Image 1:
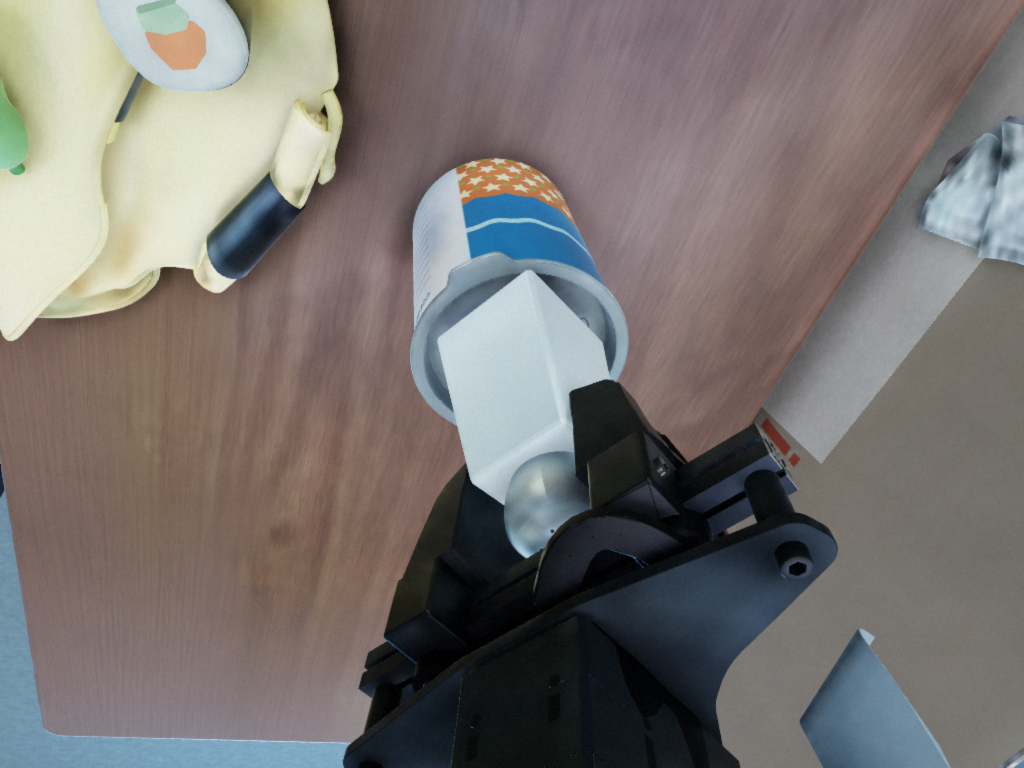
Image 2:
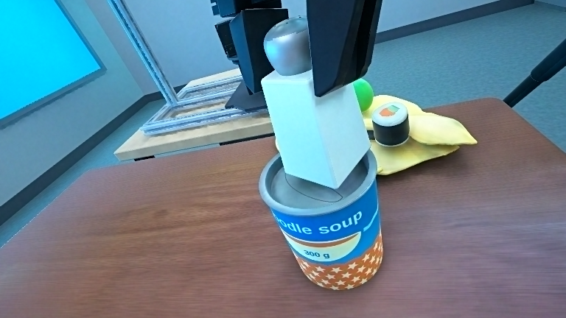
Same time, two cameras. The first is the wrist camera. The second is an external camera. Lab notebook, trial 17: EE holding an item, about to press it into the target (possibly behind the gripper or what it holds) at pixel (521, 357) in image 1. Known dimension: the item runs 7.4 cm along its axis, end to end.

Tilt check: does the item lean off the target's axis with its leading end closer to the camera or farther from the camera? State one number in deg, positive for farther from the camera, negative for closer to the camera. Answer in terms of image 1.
-2
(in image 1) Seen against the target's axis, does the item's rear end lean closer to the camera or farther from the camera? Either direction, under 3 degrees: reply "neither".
neither
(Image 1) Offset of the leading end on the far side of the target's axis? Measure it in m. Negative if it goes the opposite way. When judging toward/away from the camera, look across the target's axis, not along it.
-0.008
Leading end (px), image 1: (521, 339)
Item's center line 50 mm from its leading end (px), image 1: (548, 465)
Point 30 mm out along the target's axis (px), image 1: (534, 424)
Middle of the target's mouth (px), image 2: (314, 168)
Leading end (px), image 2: (327, 160)
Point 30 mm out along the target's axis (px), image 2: (301, 123)
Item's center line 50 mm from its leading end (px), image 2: (304, 75)
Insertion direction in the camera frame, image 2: [0.29, 0.78, 0.56]
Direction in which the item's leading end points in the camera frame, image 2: [0.31, 0.77, 0.56]
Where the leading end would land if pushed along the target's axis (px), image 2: (328, 163)
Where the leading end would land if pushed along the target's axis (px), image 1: (520, 335)
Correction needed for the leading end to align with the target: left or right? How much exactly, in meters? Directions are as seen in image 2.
Left, 0.008 m
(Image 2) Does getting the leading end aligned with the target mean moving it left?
Yes
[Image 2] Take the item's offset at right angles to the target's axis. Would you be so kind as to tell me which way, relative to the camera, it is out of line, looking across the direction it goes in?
Away from the camera
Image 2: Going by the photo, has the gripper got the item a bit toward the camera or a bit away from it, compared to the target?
A bit away from the camera, 1 mm.
